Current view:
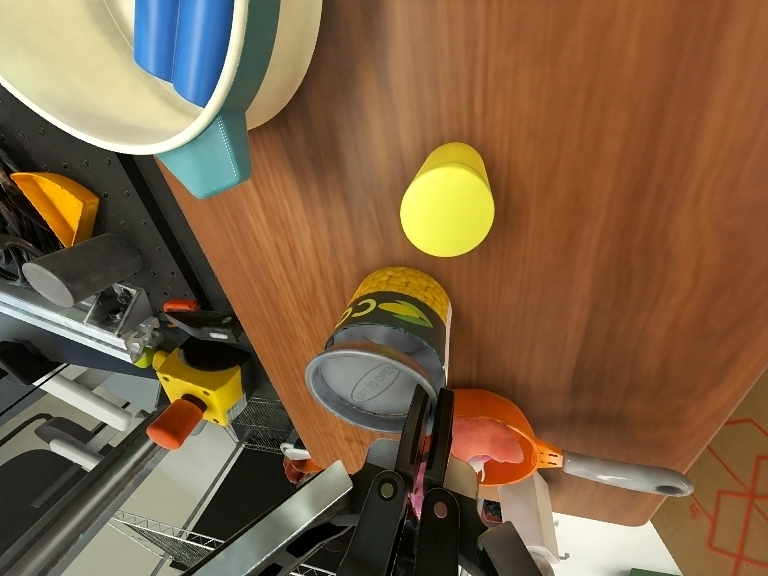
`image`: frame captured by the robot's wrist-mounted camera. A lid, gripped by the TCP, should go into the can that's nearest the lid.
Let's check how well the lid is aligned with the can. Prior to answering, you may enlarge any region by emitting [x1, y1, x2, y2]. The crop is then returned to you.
[230, 190, 500, 460]
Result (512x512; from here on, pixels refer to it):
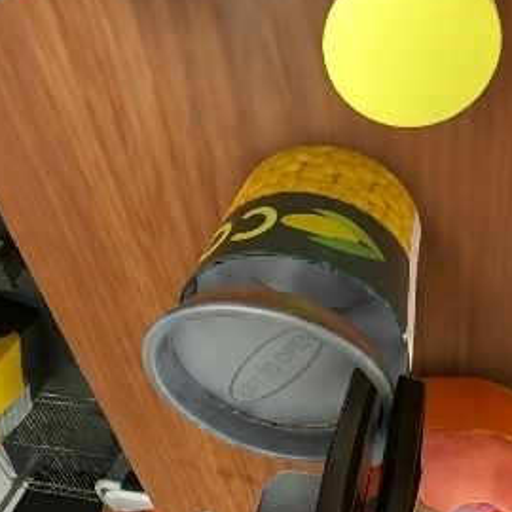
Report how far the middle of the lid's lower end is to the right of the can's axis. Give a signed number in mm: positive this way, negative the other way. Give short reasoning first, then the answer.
Leading end at (274, 362), can at (289, 345)
Gap along the axis ≈ 5.9 mm
Pushed straight in, it lands at (279, 344)
Its miss has a component of 9.1 px to the left
Scale that way ≈ 3.69 px/mm
Offset = 9.1 / 3.69 = 2.5 mm
Final answer: -2.5
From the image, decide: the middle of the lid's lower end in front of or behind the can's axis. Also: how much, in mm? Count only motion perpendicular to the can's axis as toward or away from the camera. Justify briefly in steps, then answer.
Leading end at (274, 362), can at (289, 345)
Gap along the axis ≈ 5.9 mm
Pushed straight in, it lands at (279, 344)
Its miss has a component of 2.6 px away from the viewer
Scale that way ≈ 2.38 px/mm
Offset = 2.6 / 2.38 = 1.1 mm
Final answer: Behind, 1.1 mm
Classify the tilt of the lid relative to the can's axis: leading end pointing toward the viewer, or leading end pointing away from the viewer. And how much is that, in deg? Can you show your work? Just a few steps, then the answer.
Leading end at (274, 362)
10 mm back along its center line: (263, 396)
If it were straight, that would be at (263, 394)
The difference has a component of 2.4 px away from the viewer
At about 2.36 px/mm, that's 2.4 / 2.36 = 1.0 mm
Its back end leans asin(1.0 / 10) = 6° that way, so its leading end points toward the viewer
Final answer: Toward, 6°
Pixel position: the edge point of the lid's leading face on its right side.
(384, 397)
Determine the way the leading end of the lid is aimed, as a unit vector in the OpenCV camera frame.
[0.23, -0.62, 0.75]
